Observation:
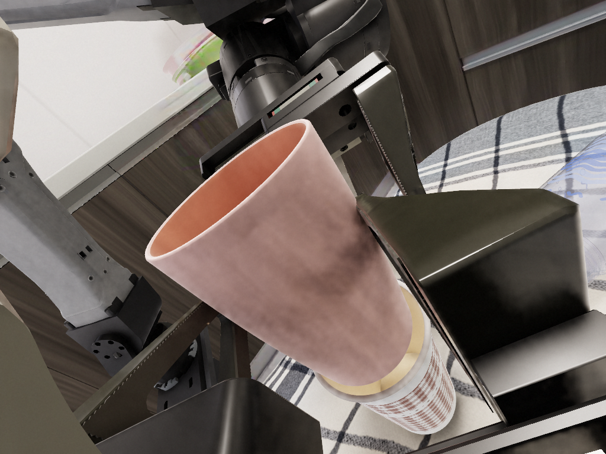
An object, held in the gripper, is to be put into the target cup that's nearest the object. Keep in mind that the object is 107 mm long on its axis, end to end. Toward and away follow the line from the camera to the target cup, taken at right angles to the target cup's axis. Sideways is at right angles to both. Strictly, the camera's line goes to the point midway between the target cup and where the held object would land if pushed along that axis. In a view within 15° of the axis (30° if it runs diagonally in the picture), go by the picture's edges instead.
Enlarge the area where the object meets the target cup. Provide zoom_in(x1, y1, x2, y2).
zoom_in(140, 84, 510, 454)
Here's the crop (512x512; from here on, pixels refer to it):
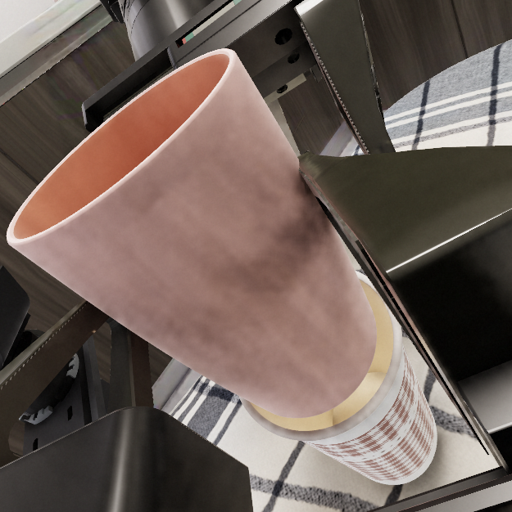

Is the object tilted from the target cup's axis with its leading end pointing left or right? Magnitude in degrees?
0 degrees

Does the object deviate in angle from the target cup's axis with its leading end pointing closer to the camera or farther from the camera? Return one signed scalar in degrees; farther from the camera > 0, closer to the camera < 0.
0

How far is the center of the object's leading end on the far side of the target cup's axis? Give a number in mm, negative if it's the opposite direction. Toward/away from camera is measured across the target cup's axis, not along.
-2.9

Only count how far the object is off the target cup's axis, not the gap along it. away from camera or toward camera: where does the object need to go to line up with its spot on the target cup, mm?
away from camera, 2.9 mm

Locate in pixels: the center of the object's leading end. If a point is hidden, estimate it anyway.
x=303, y=339

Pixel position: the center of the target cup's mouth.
x=305, y=337

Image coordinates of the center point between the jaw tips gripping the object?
x=211, y=232

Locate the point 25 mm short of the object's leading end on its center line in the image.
x=272, y=305

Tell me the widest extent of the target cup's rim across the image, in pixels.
170

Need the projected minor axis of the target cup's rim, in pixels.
146

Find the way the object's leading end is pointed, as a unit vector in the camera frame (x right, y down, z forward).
[0.56, 0.69, 0.47]

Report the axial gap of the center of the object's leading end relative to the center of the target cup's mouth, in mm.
3.8

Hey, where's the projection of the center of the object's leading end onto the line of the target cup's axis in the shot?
x=301, y=332

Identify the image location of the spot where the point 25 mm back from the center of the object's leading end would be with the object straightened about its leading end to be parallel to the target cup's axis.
x=273, y=305

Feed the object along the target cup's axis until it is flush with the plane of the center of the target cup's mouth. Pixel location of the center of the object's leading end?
x=307, y=344
